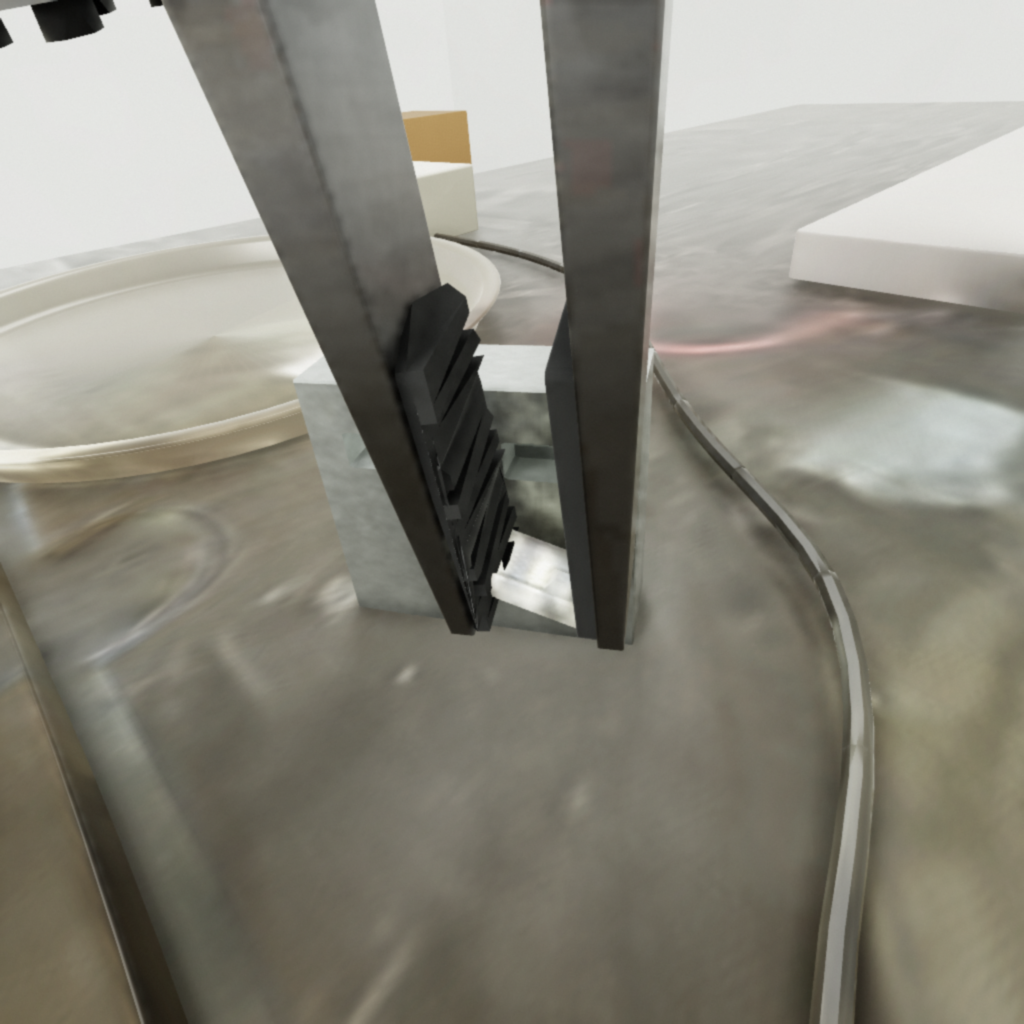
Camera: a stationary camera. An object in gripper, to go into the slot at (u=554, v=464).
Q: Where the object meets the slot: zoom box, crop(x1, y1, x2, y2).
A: crop(380, 420, 640, 680)
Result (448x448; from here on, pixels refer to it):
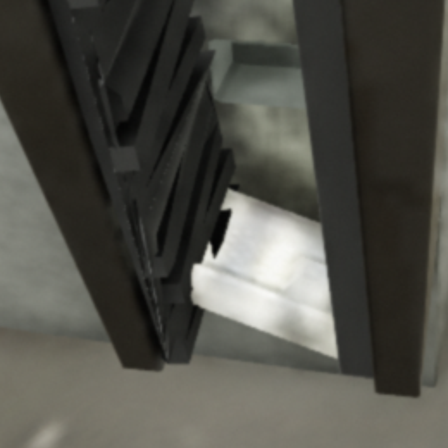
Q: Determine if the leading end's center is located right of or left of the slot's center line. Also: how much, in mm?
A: 4.4 mm right
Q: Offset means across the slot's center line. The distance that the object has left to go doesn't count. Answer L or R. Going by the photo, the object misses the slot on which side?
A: R
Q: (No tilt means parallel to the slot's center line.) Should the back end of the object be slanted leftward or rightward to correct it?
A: It should be slanted leftward.
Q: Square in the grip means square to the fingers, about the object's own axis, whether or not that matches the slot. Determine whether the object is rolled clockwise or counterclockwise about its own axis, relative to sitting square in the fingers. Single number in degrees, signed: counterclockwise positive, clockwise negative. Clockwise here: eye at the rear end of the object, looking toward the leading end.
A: -22.2
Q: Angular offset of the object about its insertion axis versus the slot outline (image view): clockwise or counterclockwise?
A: clockwise
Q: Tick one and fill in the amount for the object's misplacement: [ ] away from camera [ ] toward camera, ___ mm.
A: Away from camera, 10.8 mm
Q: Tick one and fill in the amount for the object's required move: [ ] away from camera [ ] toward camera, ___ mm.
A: Toward camera, 10.8 mm
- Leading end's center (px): (293, 226)
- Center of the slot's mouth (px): (300, 77)
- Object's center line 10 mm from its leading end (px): (273, 295)
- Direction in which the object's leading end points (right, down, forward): [0.23, -0.58, 0.78]
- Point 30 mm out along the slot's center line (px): (221, 275)
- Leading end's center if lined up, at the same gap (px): (280, 128)
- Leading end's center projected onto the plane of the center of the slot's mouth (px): (311, 172)
